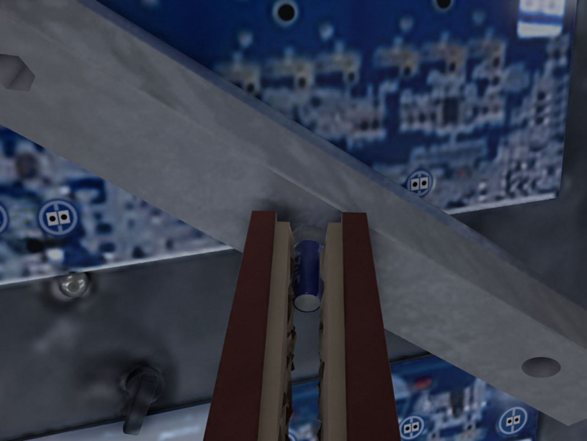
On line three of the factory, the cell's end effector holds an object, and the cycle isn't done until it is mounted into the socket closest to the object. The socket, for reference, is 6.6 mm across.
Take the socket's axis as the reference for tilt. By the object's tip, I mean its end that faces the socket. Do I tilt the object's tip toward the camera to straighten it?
Yes.
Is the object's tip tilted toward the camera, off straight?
No.
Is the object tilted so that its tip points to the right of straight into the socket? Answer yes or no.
no
